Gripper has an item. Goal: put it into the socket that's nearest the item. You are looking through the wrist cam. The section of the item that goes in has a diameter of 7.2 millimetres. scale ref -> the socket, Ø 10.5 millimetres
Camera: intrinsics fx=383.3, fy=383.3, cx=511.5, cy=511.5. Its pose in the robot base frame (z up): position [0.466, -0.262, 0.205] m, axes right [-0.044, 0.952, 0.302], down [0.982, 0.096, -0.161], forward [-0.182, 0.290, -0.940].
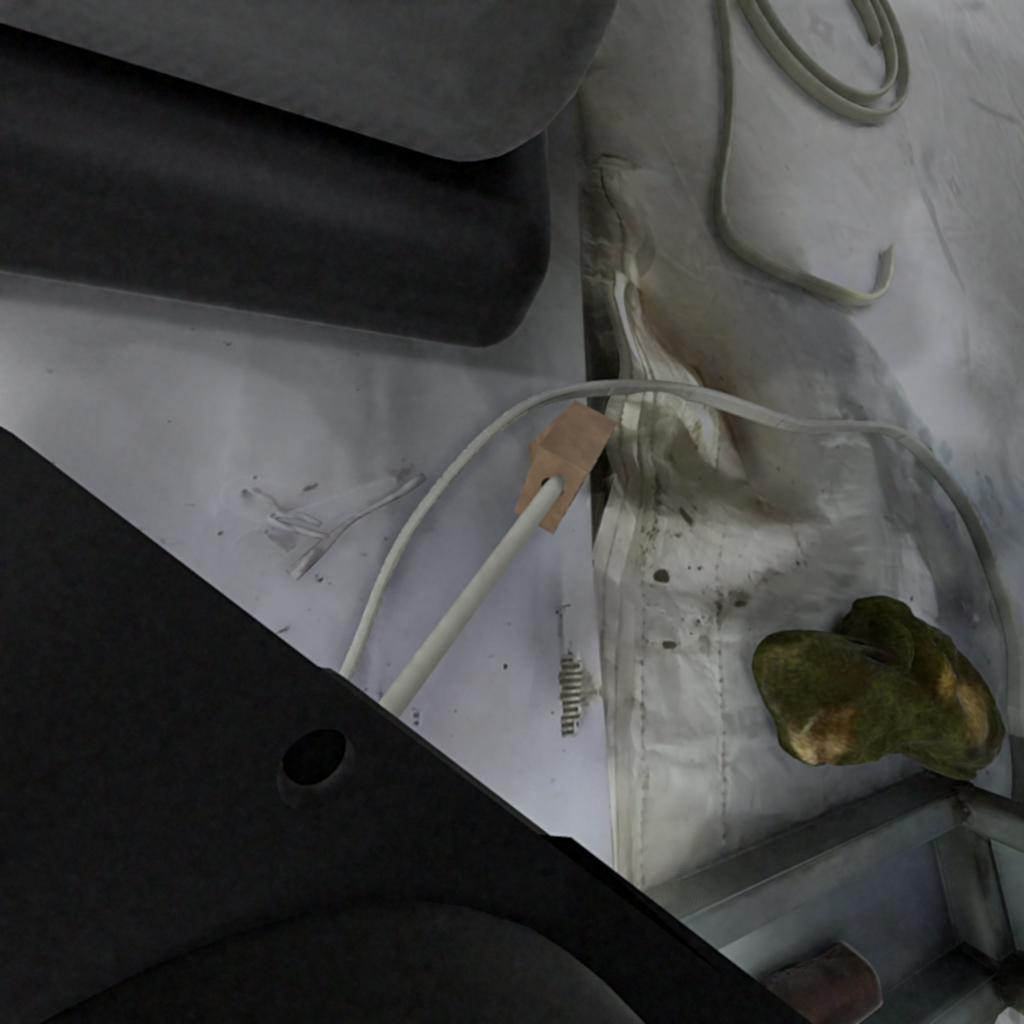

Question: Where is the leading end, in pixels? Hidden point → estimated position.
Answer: (561,477)
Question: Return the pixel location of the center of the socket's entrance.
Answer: (552,487)
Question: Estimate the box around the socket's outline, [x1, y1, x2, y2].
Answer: [541, 477, 564, 497]
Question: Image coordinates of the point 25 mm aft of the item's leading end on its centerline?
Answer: (528,521)
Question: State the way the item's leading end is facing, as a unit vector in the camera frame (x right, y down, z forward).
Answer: [0.54, -0.70, 0.46]
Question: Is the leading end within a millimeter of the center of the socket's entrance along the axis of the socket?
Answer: Yes
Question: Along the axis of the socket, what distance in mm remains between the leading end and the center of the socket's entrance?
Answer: 0.7 mm
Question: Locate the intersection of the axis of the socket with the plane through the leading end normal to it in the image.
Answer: (551,488)
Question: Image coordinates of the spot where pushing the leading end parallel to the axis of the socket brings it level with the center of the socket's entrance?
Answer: (562,475)
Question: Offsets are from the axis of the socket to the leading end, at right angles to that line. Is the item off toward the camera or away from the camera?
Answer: toward the camera
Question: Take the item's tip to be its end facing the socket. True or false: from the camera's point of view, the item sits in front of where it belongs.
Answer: True
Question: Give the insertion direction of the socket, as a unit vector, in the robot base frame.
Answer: [-0.77, 0.56, -0.31]
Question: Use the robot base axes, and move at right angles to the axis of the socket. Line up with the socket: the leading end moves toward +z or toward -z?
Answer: -z
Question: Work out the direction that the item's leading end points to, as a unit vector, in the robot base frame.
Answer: [-0.79, 0.59, -0.16]
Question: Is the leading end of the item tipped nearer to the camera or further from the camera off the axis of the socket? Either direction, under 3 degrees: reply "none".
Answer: Nearer
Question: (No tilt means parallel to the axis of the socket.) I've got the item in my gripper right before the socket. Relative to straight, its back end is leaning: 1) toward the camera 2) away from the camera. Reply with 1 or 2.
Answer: 2
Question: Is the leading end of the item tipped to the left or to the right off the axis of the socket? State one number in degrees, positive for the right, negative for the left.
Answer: 2
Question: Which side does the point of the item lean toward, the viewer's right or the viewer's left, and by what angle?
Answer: The viewer's right, 2°
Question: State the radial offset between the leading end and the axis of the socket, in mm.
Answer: 8.8 mm
